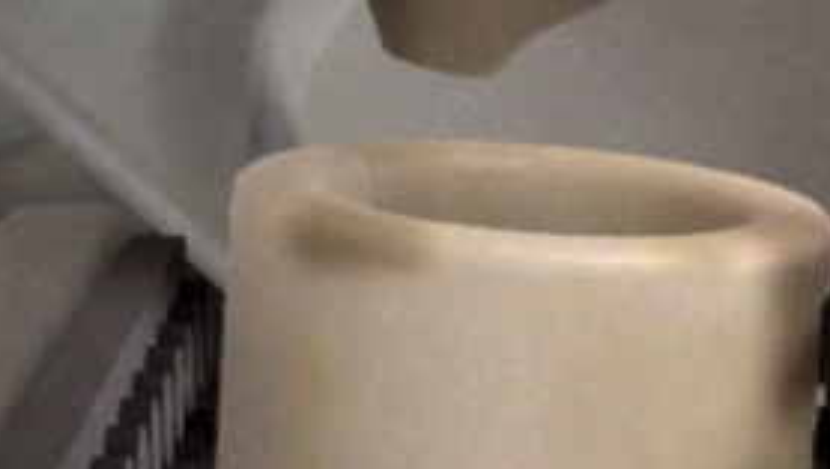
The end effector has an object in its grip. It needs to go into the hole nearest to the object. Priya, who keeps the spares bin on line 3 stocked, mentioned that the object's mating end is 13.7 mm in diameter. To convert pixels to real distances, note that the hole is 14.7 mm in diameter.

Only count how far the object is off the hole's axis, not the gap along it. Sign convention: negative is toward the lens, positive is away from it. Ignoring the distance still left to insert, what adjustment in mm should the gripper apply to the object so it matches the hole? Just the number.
4.2
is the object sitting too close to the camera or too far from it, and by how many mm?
too close to the camera, 4.2 mm
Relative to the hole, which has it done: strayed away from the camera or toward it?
toward
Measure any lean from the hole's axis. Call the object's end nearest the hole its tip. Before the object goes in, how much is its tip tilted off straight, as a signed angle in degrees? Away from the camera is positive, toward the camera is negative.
+3.8°
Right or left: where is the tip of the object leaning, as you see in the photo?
left
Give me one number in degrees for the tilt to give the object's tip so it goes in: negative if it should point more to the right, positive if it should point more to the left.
-9.0°
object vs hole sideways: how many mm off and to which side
3.7 mm, left
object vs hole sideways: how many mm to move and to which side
3.7 mm, right
